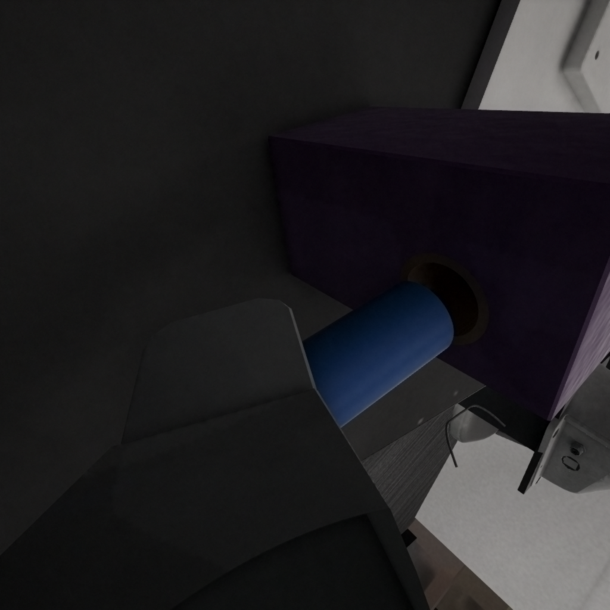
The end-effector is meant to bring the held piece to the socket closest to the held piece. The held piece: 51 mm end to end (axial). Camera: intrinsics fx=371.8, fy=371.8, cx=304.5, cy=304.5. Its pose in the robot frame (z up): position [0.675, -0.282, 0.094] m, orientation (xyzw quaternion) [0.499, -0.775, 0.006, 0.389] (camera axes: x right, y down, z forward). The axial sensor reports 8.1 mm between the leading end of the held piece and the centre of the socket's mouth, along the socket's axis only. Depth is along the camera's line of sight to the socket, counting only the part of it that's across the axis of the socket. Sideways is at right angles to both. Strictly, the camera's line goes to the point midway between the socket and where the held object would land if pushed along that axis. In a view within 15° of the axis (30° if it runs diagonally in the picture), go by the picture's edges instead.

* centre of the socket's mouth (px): (439, 299)
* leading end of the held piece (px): (422, 314)
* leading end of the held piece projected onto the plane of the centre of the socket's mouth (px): (448, 295)
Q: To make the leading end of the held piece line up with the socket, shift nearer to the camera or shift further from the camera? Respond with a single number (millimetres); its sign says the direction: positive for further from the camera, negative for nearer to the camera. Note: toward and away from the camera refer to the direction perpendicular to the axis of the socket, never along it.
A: 2.6
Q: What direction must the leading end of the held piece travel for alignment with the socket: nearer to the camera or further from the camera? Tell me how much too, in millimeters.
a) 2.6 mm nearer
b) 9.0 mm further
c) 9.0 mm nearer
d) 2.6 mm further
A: d
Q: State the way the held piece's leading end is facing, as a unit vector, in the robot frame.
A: [-0.02, -1.00, 0.06]
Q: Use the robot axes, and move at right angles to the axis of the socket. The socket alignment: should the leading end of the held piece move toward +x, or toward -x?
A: -x
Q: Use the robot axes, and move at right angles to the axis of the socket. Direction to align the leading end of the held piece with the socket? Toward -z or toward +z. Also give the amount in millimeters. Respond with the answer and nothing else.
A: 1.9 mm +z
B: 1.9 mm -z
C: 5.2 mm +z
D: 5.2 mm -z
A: B
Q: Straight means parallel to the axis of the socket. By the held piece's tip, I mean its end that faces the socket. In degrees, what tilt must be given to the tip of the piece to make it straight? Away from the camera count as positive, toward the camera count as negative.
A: +5°
